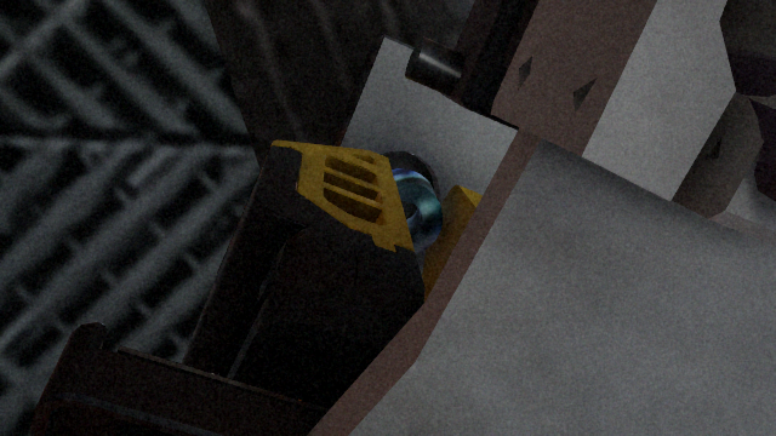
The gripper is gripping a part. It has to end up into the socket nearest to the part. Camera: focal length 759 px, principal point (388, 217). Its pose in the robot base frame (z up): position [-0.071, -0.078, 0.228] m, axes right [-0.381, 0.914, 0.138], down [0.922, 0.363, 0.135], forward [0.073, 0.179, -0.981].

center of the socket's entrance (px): (397, 194)
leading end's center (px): (399, 203)
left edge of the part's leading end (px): (362, 203)
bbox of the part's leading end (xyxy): [362, 167, 436, 237]
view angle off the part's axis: 17°
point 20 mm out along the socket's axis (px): (409, 203)
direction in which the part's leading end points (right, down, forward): [-0.06, -0.31, 0.95]
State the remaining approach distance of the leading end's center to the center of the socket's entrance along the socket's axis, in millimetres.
Hard to tell when looking along the axis: roughly 0 to 22 mm. A look from the side would settle it.
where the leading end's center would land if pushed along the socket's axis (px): (389, 195)
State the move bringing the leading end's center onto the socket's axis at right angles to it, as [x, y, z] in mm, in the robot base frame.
[-1.1, 1.9, 0.0]
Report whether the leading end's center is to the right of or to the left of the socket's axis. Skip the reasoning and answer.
left
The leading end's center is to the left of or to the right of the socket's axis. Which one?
left
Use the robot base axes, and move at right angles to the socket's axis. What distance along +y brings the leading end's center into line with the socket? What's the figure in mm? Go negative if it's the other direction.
2
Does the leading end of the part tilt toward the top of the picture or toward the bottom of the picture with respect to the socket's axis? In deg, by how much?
10° up
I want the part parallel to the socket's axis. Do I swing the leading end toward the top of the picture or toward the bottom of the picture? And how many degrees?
10° down
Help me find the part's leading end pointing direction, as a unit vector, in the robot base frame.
[-0.19, 0.01, -0.98]
